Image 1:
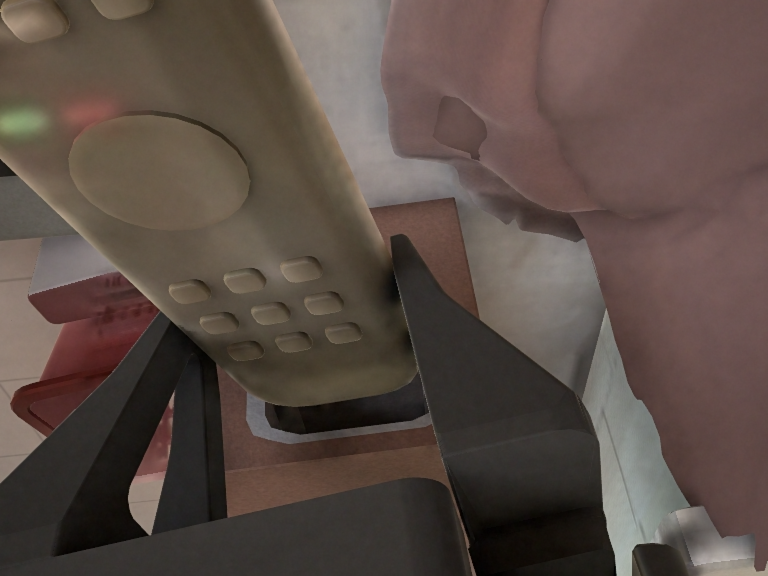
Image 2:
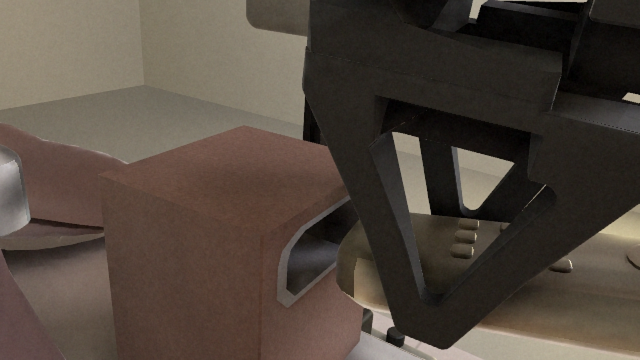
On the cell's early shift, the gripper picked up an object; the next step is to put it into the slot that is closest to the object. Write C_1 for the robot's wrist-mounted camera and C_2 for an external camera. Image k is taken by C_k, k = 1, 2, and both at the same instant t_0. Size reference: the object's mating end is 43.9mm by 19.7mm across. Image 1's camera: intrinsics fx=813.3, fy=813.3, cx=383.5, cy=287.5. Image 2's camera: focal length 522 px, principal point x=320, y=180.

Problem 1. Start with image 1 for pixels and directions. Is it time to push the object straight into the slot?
No. Swing the object's back end 12 degrees right and 4 degrees away from the camera, pivoting on its leading end. Turn it 4 degrees counterclockwise, as seen from its back end. Shift the object 0.6 mm right. Then push it straight in.
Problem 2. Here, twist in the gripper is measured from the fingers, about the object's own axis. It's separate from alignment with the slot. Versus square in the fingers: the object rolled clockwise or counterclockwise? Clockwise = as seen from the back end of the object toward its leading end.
Clockwise
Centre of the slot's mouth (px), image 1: x=353, y=391
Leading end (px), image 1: x=348, y=377
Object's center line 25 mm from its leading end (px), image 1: x=312, y=329
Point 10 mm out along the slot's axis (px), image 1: x=348, y=369
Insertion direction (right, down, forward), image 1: [0.09, 0.63, 0.77]
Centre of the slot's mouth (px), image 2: x=326, y=242
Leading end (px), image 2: x=346, y=248
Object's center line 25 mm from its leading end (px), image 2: x=426, y=259
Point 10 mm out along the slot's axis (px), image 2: x=354, y=252
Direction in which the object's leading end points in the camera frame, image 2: [-0.94, -0.09, 0.33]
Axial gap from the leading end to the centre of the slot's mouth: 6.7 mm
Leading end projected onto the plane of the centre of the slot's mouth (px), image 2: x=327, y=241
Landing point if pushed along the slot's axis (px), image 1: x=351, y=392
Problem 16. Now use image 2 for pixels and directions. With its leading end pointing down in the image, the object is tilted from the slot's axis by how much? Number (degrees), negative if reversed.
11
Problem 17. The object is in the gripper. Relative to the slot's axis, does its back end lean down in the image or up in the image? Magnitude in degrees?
11 degrees up
